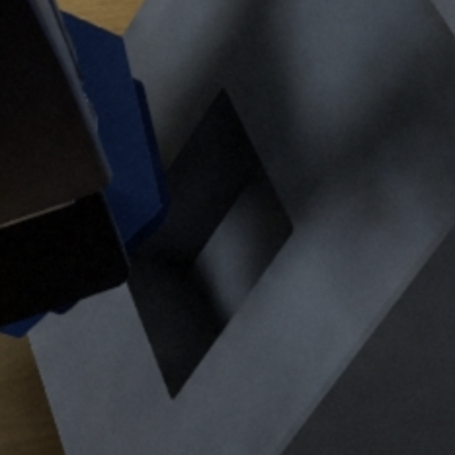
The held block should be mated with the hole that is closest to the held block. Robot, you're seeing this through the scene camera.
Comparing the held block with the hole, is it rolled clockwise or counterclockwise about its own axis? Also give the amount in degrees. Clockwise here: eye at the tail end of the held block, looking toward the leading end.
11 degrees clockwise

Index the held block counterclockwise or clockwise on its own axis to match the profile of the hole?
counterclockwise

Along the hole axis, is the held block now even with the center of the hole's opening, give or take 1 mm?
no
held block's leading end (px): [99, 196]

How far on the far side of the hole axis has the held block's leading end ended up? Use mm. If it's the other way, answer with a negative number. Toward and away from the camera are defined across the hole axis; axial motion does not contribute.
+4

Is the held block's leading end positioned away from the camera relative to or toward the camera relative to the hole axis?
away

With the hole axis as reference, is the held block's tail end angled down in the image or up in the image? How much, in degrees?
4 degrees up

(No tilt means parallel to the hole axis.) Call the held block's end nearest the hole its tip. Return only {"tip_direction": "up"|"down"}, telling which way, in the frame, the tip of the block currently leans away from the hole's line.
{"tip_direction": "down"}
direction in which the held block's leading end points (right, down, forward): [0.70, 0.29, 0.65]
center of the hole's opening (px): [198, 240]

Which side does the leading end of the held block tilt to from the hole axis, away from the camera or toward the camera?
away
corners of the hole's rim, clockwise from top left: [223, 85], [294, 229], [172, 402], [113, 250]
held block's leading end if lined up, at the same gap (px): [110, 216]
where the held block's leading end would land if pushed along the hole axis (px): [187, 221]
